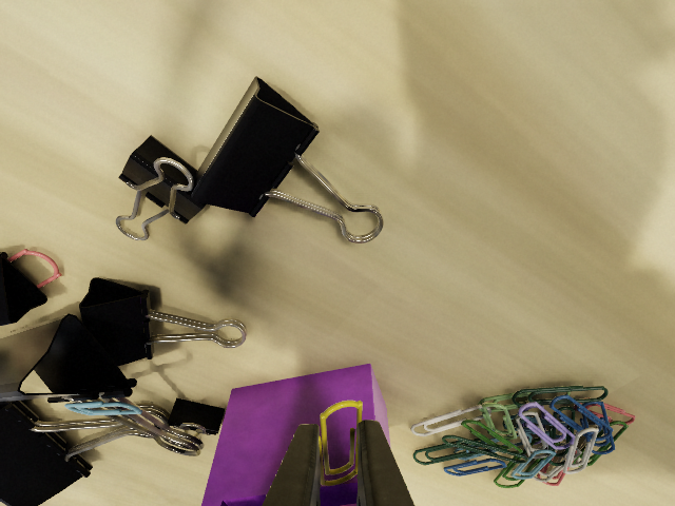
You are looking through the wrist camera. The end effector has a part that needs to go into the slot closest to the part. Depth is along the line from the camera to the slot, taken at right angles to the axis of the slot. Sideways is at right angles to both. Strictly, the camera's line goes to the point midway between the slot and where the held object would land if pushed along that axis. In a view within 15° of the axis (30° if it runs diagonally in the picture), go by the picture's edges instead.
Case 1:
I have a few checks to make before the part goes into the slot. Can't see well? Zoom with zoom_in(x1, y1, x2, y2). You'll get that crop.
zoom_in(250, 336, 420, 506)
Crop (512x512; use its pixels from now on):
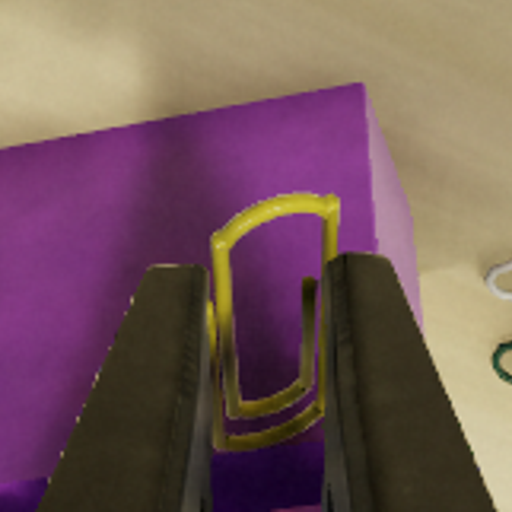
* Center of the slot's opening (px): (252,480)
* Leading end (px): (271,440)
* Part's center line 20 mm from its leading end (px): (269,341)
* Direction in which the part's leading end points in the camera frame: [0.01, 0.77, 0.64]

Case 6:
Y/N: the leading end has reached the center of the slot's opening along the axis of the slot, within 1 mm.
Yes
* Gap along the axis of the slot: 0.9 mm
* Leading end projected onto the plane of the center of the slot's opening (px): (274,444)
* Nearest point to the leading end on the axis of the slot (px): (250,475)

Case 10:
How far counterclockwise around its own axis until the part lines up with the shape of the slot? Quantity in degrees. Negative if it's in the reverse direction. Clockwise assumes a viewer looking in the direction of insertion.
-17.4

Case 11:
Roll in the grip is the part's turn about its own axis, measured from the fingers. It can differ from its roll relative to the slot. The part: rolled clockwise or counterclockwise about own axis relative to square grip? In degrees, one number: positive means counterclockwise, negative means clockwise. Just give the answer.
17.7

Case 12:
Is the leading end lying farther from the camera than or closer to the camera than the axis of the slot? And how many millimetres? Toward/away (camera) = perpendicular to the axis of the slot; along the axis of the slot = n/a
1.3 mm farther

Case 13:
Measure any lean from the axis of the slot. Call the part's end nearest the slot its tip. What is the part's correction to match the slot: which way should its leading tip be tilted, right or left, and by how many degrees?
Right, 10.5 degrees

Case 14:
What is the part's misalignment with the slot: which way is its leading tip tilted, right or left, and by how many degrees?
Left, 10.5 degrees

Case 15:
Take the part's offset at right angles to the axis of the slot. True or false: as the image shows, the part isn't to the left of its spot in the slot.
True

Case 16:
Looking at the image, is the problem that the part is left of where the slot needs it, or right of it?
It's right of it.

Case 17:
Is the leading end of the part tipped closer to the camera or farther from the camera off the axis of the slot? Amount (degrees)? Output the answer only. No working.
12.2° farther

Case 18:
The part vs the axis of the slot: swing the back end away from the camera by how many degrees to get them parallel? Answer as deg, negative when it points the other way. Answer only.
12.2
